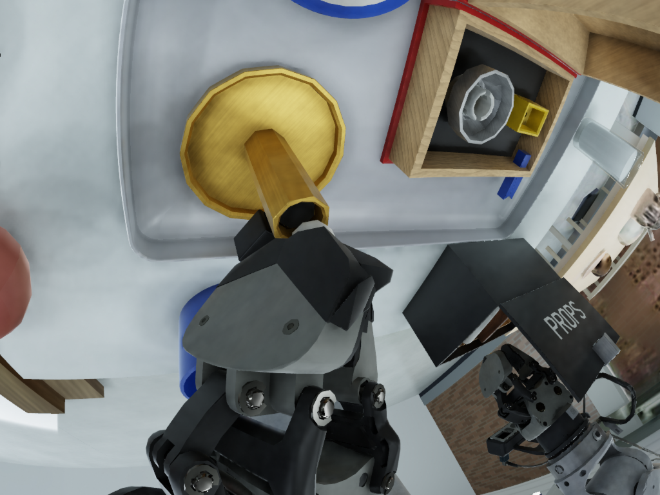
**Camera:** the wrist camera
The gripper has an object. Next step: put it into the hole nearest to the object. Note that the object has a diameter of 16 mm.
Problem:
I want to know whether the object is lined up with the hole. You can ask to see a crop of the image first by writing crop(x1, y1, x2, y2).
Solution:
crop(240, 170, 340, 270)
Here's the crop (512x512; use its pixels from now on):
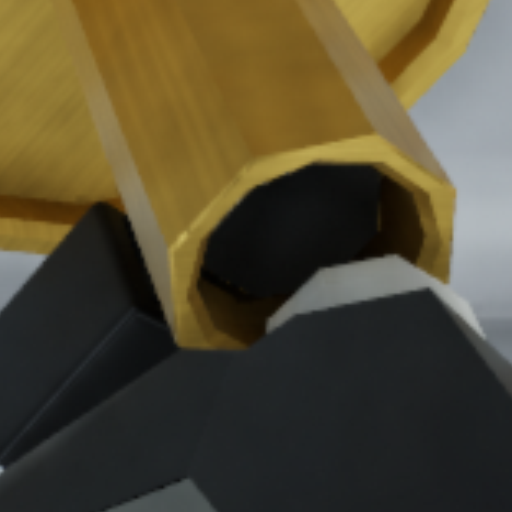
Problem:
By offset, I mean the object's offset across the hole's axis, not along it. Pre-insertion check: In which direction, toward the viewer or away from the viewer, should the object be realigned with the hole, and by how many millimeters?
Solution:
Toward the viewer, 4.4 mm
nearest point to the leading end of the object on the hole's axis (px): (329, 294)
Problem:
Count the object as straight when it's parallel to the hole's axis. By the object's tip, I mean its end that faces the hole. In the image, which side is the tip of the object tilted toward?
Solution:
Right
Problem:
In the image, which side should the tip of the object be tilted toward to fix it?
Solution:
Left
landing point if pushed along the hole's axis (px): (342, 300)
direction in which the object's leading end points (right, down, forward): [-0.33, -0.71, 0.62]
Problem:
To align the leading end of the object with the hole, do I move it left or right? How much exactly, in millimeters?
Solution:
left, 0.7 mm
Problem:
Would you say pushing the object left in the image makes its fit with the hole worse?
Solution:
No
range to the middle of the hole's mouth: 12.0 cm
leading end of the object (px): (355, 326)
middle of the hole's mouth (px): (316, 268)
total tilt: 3 degrees
